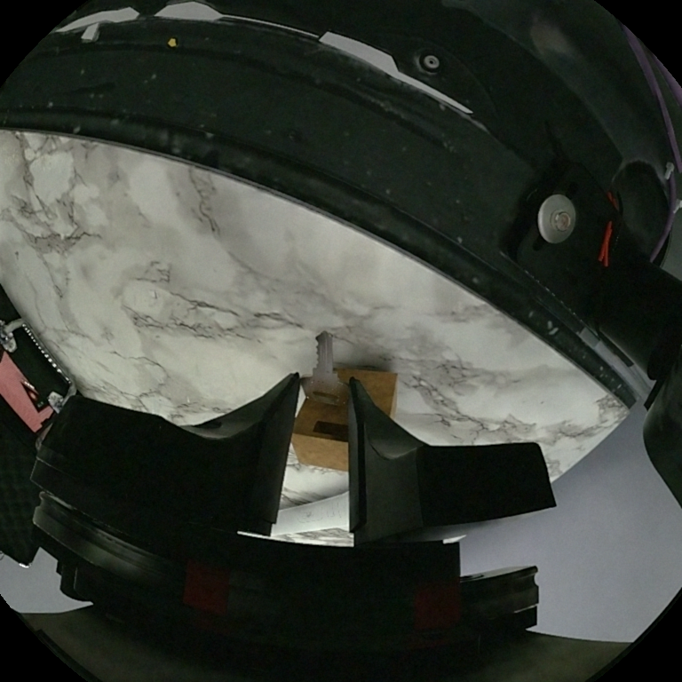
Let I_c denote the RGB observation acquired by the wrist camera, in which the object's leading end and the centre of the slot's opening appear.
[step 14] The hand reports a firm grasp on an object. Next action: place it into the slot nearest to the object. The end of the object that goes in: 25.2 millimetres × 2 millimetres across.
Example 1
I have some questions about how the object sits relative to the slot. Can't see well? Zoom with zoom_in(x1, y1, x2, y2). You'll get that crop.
zoom_in(240, 270, 420, 450)
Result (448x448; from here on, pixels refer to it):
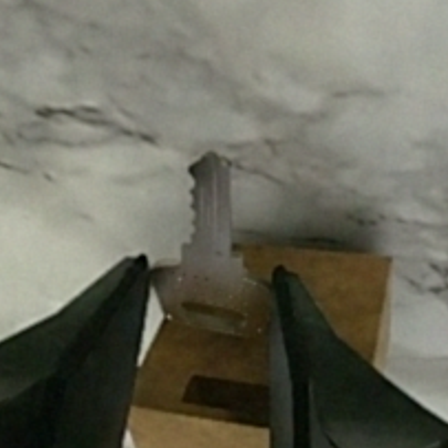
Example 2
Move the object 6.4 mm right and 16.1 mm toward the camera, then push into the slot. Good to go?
Not yet. Tilt the object's tail end 6° left and 12° away from the camera, pivoting on its leading end. Turn it 2° clockwise, as seen from its tail end. Then make that move, and push it straight in.
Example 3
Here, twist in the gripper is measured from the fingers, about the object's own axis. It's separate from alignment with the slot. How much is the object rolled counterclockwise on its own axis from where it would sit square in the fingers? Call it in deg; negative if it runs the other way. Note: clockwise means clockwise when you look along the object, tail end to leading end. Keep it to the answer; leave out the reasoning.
-9
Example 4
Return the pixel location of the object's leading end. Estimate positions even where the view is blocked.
(213, 327)
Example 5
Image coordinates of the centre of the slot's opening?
(256, 398)
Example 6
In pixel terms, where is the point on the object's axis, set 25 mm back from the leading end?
(211, 255)
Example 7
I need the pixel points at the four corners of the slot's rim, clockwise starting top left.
(191, 374), (333, 393), (326, 423), (179, 402)
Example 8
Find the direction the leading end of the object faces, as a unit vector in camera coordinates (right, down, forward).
[-0.03, 0.71, 0.70]
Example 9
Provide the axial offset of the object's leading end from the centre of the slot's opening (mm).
7.1
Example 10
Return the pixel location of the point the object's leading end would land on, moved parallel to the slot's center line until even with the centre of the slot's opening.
(217, 349)
